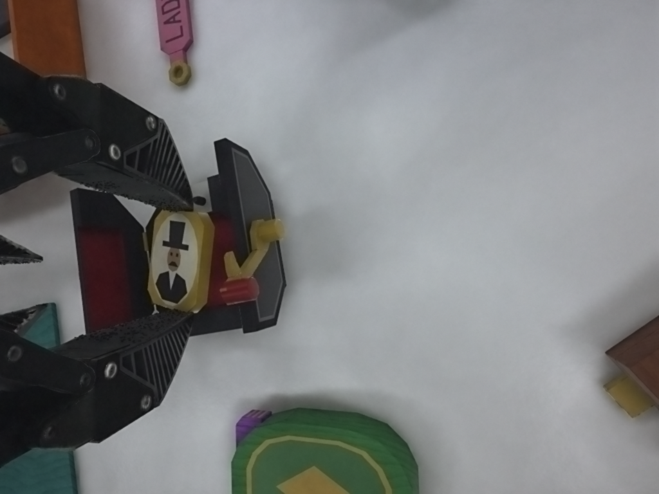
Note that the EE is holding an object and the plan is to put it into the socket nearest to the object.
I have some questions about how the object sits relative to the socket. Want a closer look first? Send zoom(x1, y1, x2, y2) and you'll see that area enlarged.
zoom(100, 170, 290, 360)
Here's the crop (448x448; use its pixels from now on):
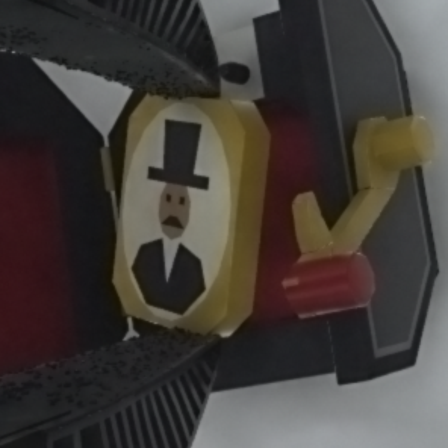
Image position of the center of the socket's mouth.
(250, 218)
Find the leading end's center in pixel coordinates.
(202, 211)
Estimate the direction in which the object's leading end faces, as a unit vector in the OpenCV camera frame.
[0.54, 0.03, 0.84]
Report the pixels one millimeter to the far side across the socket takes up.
3.7
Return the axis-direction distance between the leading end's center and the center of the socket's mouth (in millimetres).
18.9 mm
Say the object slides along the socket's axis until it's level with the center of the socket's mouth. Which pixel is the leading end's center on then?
(257, 212)
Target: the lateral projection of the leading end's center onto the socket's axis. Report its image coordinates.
(195, 217)
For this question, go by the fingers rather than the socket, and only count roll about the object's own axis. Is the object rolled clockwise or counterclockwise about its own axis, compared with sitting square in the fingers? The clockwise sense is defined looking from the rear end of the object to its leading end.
clockwise
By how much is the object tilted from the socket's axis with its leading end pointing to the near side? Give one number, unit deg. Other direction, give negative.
14
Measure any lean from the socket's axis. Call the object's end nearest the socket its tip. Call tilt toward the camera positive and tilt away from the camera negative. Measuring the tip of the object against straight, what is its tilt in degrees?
+14°
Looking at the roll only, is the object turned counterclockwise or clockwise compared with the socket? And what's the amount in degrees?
clockwise, 19°
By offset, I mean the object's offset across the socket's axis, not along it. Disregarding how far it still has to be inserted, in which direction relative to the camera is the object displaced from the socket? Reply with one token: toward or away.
toward
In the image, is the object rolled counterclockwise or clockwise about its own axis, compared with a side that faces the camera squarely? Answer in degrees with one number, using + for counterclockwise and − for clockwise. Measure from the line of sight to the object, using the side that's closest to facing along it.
-7
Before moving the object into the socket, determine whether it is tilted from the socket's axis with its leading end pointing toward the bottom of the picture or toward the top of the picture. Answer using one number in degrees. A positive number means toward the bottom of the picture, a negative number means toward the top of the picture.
-1
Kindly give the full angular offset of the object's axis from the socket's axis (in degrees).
14°
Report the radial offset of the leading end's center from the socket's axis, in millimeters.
2.1 mm
